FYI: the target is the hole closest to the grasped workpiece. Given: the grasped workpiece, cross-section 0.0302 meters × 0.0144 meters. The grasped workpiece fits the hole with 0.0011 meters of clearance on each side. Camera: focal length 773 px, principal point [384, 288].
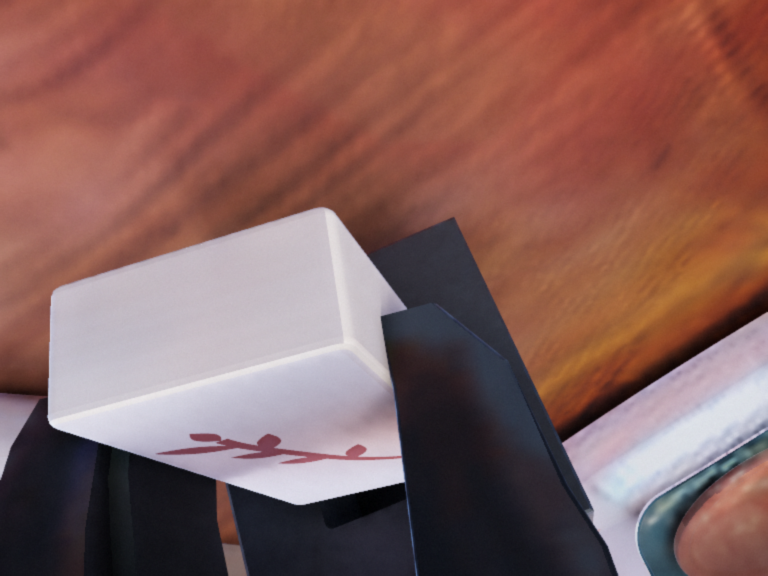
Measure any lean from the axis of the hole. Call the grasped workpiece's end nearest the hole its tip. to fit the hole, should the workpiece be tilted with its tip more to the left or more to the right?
left
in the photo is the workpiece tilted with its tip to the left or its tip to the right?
right
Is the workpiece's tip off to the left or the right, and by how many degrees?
The right, 4.1°
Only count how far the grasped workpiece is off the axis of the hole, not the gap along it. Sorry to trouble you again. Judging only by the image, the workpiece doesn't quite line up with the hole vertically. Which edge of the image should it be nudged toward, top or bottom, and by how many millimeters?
Top, 1.4 mm
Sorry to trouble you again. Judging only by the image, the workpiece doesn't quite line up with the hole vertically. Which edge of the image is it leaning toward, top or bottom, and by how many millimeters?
Bottom, 1.4 mm
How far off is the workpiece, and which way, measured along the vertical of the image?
1.4 mm toward the bottom
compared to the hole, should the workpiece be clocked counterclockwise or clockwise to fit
counterclockwise
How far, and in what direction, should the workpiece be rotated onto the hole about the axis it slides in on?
10.7 degrees counterclockwise
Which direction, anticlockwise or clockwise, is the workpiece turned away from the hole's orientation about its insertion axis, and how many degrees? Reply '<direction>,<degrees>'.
clockwise,10.7
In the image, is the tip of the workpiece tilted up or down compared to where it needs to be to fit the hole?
up
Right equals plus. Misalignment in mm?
-1.4 mm
